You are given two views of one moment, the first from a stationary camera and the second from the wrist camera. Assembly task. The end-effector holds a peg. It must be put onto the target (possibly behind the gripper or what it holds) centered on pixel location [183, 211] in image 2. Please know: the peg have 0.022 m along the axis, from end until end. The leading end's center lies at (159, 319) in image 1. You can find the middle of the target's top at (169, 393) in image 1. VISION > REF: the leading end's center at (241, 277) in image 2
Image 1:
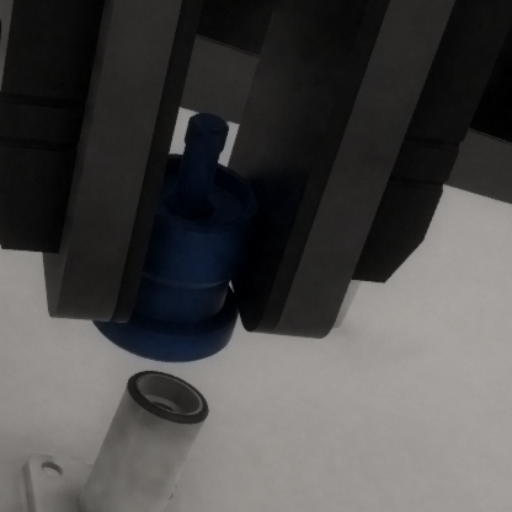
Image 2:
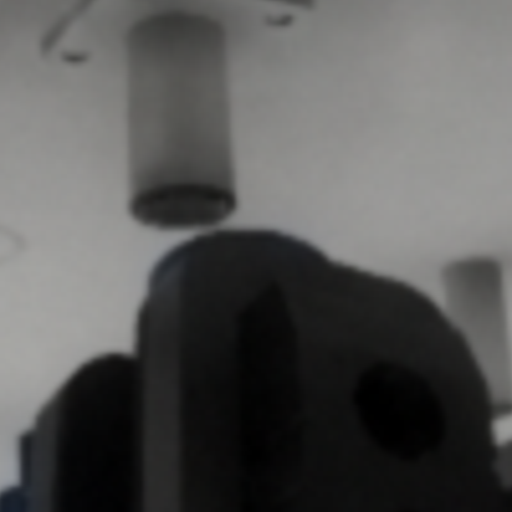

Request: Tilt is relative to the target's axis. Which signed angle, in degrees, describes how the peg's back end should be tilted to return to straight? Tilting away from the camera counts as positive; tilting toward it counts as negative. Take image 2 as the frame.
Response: +12.6°

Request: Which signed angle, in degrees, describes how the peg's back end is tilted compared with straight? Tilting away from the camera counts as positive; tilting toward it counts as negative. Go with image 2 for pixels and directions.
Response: -12.6°

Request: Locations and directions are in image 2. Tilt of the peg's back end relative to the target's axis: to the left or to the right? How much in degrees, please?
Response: Left, 1.4 degrees

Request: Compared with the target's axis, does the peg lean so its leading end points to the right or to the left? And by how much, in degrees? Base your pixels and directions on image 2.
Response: Right, 1.4 degrees

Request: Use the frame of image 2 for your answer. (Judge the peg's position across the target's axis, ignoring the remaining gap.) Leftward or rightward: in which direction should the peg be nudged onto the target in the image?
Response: Leftward

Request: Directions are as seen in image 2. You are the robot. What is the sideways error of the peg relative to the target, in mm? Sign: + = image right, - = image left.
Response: +4.2 mm

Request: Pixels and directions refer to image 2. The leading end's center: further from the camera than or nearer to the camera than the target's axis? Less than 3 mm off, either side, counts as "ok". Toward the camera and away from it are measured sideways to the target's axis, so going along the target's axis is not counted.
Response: ok

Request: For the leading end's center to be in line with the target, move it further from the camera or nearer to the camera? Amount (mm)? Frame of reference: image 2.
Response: Further, 0.8 mm
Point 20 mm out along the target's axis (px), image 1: (247, 215)
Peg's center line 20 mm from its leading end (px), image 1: (204, 141)
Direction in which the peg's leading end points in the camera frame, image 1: [-0.18, 0.80, 0.58]
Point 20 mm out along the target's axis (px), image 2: (196, 463)
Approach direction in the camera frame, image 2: [-0.08, -0.90, 0.42]
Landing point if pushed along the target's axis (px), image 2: (236, 205)
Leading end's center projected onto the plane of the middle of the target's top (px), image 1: (138, 369)
